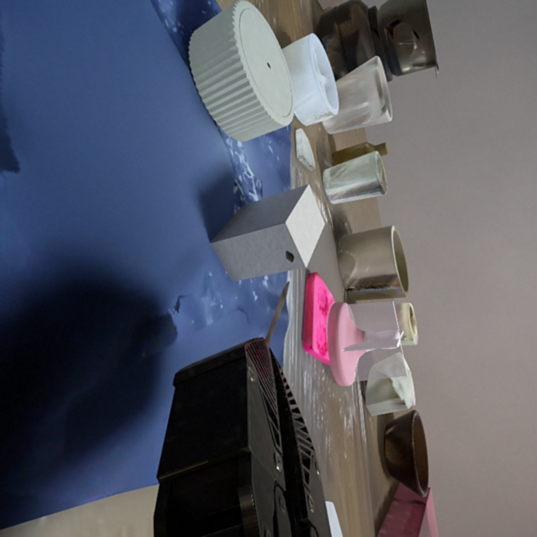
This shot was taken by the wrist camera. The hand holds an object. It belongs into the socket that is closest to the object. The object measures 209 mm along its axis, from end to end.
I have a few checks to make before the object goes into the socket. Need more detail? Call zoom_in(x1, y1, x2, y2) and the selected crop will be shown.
zoom_in(240, 220, 340, 320)
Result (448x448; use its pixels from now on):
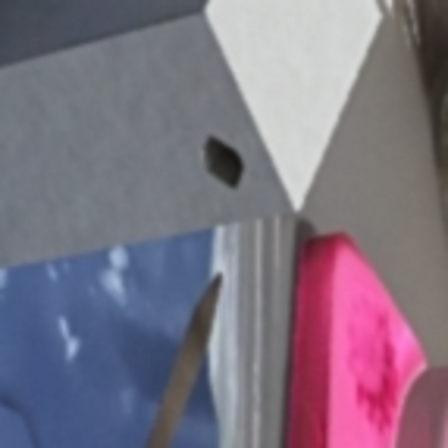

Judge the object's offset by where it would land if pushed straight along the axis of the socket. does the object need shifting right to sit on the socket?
no

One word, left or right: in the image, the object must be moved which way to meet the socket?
left

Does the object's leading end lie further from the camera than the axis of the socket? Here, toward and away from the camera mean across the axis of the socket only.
yes

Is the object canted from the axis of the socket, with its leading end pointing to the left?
yes

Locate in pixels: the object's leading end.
(220, 274)

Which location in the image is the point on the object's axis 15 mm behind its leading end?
(193, 350)

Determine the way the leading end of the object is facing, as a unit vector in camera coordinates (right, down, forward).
[0.27, -0.60, 0.76]

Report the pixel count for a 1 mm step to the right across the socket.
7.3

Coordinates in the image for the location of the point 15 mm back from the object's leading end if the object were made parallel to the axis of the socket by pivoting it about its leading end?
(186, 346)

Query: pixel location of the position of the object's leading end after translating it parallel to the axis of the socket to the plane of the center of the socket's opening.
(254, 201)
